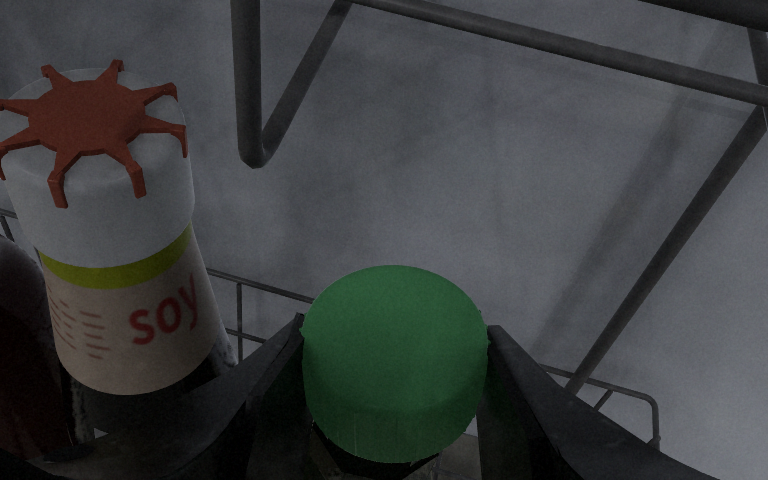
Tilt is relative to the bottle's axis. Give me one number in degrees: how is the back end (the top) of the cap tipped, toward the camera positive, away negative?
-3.3°
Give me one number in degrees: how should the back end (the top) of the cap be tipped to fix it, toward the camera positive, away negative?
+3.3°
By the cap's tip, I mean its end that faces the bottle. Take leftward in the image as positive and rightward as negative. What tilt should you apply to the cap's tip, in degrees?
8.0°
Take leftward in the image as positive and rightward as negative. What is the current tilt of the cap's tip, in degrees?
-8.0°
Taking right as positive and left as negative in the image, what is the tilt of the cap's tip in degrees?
8.0°
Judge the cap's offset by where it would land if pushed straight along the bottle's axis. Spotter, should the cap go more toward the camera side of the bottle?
No
